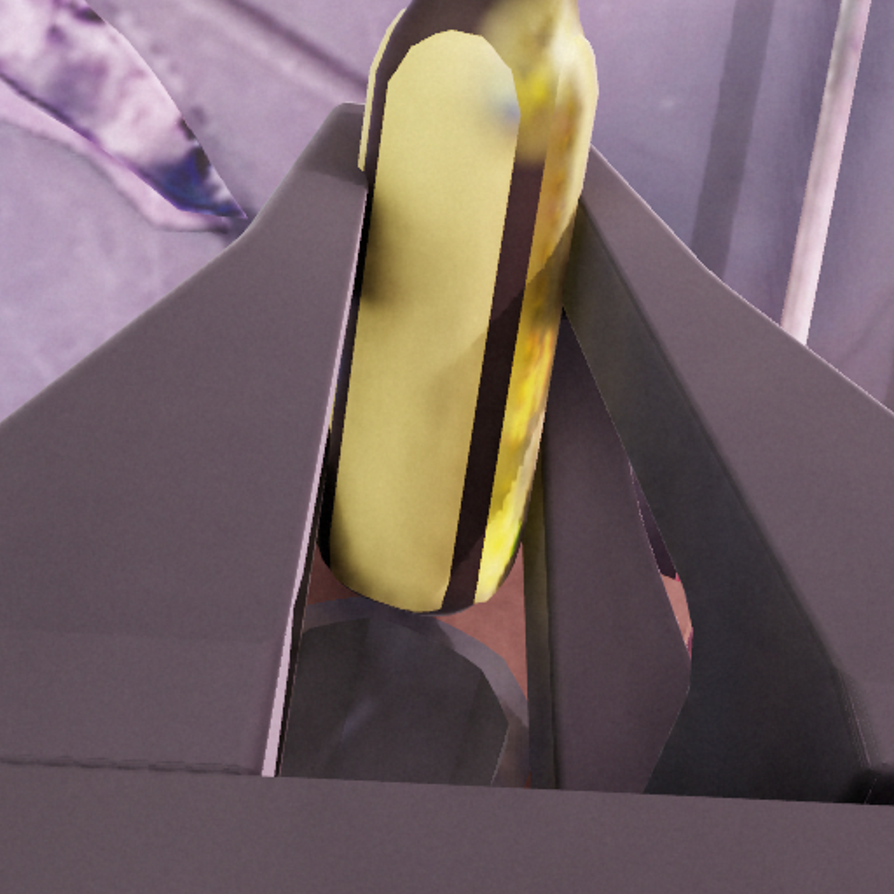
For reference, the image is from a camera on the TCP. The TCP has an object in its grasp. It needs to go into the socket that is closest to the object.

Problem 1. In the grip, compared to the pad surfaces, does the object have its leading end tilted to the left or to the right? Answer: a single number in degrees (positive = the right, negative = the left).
0

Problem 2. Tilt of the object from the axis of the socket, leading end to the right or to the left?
right

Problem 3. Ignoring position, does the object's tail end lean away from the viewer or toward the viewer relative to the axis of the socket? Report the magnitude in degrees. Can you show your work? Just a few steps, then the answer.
If it were straight, the object would be seen about 47° from end-on
It's seen about 55° from end-on
Its tail end leans 55 - 47 = 8° away from the viewer, so its leading end points toward the viewer
Answer: away, 8°

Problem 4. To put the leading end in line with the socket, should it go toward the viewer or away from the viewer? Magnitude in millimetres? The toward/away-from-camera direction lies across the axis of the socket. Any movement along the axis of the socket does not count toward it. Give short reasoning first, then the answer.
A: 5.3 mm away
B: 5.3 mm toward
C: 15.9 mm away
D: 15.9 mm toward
Leading end at (412, 578), socket at (381, 721)
Gap along the axis ≈ 11.1 mm
Pushed straight in, it lands at (388, 672)
Its miss has a component of 48.8 px away from the viewer
Scale that way ≈ 9.28 px/mm
Offset = 48.8 / 9.28 = 5.3 mm
Answer: B
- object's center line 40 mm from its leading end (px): (477, 141)
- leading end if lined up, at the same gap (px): (406, 624)
